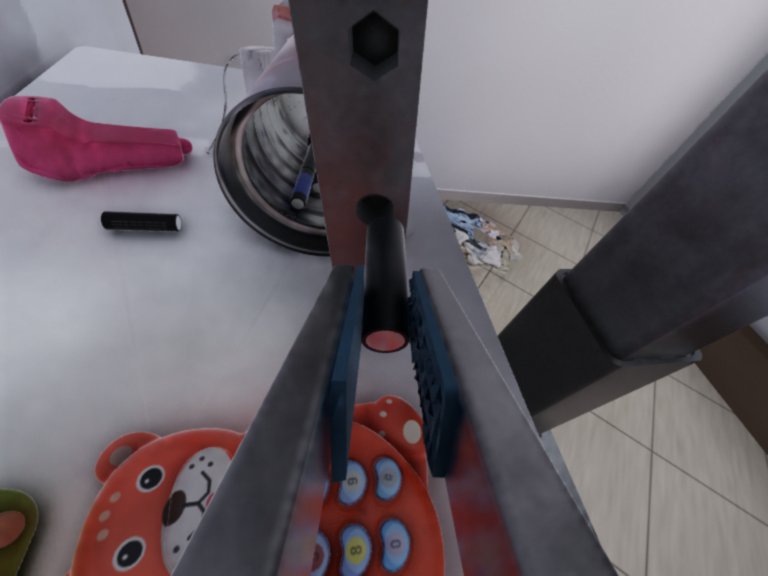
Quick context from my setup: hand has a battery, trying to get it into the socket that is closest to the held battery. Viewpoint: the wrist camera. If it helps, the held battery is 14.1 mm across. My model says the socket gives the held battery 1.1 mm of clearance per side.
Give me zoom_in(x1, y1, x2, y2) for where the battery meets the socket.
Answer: zoom_in(270, 150, 480, 360)
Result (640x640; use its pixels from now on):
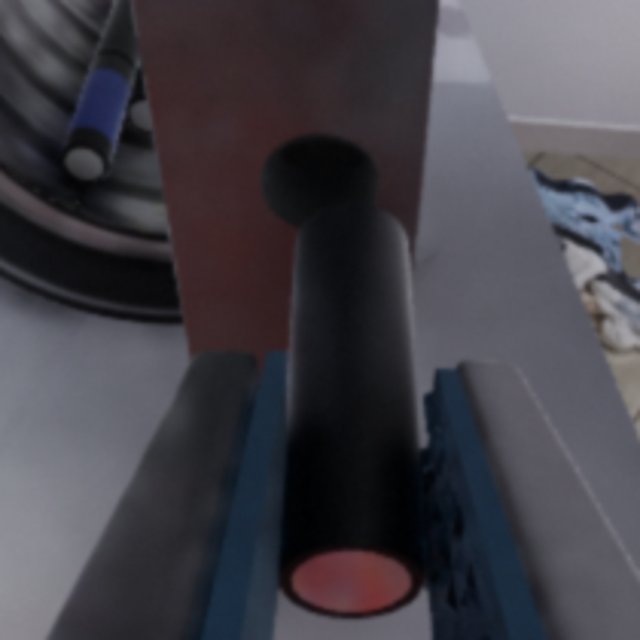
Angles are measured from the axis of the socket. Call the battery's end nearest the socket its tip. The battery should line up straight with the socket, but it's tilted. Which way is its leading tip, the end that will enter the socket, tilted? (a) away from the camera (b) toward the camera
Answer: a
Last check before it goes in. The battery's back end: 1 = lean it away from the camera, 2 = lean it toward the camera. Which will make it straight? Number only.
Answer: 1
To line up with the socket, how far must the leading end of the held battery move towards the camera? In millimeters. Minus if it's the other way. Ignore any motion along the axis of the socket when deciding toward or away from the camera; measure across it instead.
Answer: -2.6
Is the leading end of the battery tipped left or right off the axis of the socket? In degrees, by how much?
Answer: 1° left
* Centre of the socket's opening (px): x=320, y=185
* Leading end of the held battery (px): x=351, y=237
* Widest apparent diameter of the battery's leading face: 106 px
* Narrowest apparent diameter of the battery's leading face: 84 px
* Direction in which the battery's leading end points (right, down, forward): [0.00, -0.76, 0.65]
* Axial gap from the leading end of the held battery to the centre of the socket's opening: 13.8 mm
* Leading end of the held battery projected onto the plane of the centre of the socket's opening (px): x=353, y=171
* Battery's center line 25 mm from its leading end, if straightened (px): x=348, y=386
